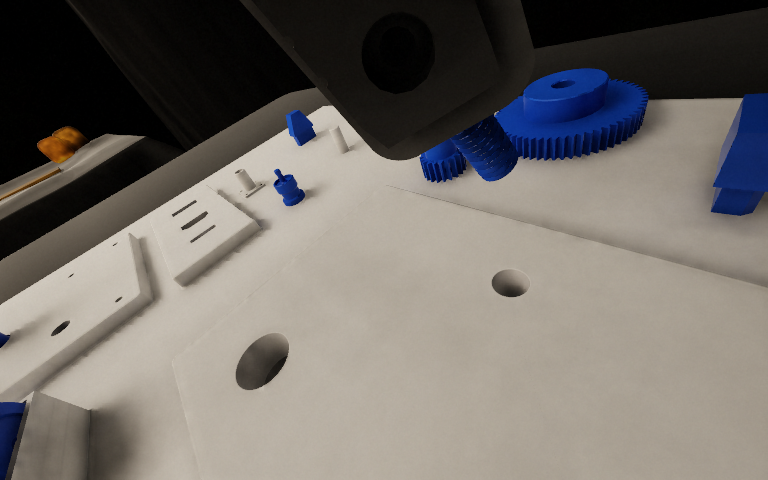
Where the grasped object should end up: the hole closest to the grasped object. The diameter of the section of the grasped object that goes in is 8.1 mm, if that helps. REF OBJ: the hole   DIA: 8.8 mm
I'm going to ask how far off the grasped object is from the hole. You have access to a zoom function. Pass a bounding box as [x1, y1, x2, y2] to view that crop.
[400, 130, 710, 440]
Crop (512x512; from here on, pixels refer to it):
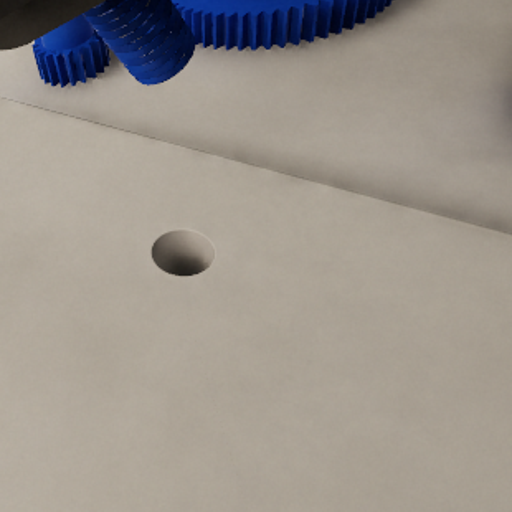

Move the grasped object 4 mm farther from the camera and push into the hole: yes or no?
No. That move goes the wrong way. Swing the grasped object's top 20 degrees right and 15 degrees farther from the camera, pivoting on its leading end. Move the grasped object 4 mm closer to the camera. Then slide it straight in.

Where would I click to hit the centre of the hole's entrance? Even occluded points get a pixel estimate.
[182, 251]

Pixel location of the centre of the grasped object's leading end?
[162, 56]

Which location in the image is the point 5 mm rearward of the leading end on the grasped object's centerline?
[143, 31]

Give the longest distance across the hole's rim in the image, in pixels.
62

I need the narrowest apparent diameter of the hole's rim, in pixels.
45

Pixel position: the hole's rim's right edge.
[214, 250]

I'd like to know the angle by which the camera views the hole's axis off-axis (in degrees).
38

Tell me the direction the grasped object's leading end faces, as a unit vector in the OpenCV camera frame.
[0.67, 0.44, 0.59]

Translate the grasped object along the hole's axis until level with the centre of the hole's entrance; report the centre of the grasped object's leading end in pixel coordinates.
[178, 230]

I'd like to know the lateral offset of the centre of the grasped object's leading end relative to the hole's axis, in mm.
4
